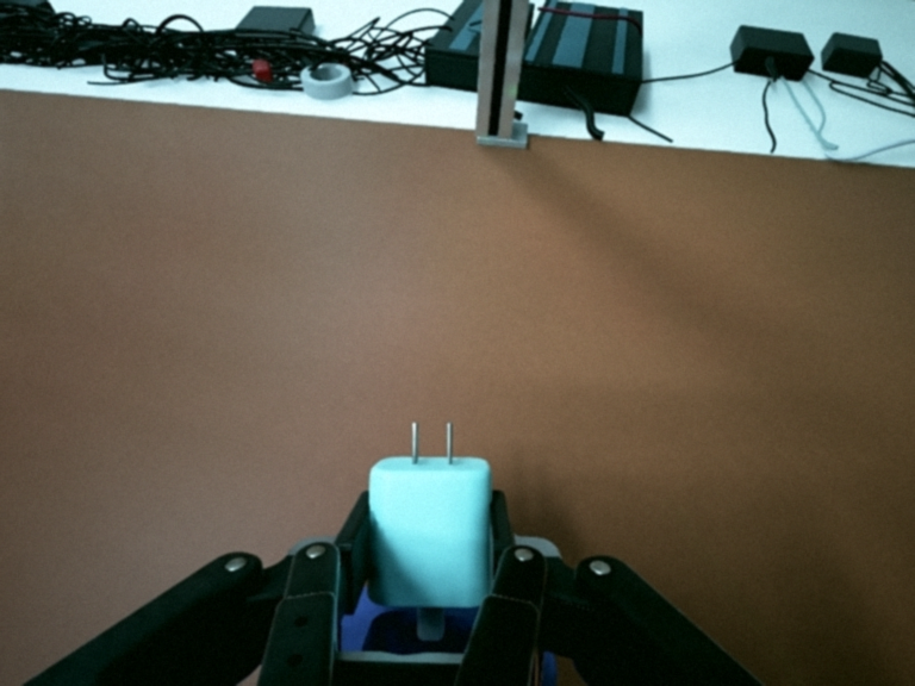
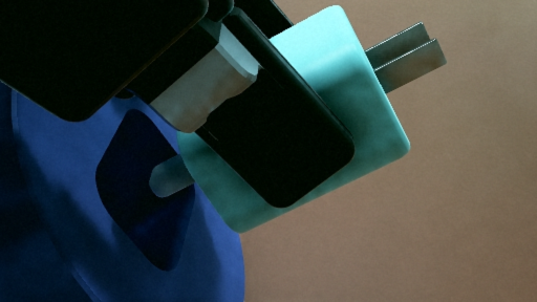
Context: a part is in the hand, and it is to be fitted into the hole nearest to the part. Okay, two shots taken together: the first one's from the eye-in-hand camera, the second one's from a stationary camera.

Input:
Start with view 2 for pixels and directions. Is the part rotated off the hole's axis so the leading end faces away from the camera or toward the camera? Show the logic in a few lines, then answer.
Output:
Leading end at (154, 184)
50 mm back along its center line: (335, 91)
If it were straight, that would be at (332, 91)
The difference has a component of 3.3 px away from the camera
At about 0.72 px/mm, that's 3.3 / 0.72 = 4.6 mm
Its tail end leans asin(4.6 / 50) = 5° that way, so its leading end points toward the camera
Answer: Toward
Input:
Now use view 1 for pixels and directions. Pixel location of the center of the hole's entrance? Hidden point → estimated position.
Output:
(429, 640)
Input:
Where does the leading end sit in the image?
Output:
(430, 638)
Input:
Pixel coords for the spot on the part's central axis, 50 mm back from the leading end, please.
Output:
(432, 490)
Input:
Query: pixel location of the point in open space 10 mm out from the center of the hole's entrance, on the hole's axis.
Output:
(432, 610)
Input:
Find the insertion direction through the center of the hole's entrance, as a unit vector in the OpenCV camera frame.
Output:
[-0.09, 0.99, -0.06]
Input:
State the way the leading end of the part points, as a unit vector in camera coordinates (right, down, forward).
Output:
[-0.01, 0.99, -0.11]
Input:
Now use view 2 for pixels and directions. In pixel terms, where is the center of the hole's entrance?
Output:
(151, 184)
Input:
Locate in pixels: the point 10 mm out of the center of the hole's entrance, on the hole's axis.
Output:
(184, 167)
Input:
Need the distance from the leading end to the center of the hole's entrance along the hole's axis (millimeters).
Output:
0.5 mm
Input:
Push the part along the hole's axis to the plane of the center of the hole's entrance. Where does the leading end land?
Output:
(152, 185)
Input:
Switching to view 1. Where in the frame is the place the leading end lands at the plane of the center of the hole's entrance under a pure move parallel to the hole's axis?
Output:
(430, 639)
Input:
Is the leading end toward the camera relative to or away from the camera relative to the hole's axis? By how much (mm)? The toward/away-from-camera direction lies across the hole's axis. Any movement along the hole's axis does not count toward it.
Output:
Away, 0.3 mm
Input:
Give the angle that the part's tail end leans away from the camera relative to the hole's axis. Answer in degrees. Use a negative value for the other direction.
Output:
3
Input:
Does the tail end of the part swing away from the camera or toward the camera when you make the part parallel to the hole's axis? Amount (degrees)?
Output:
Toward, 3°
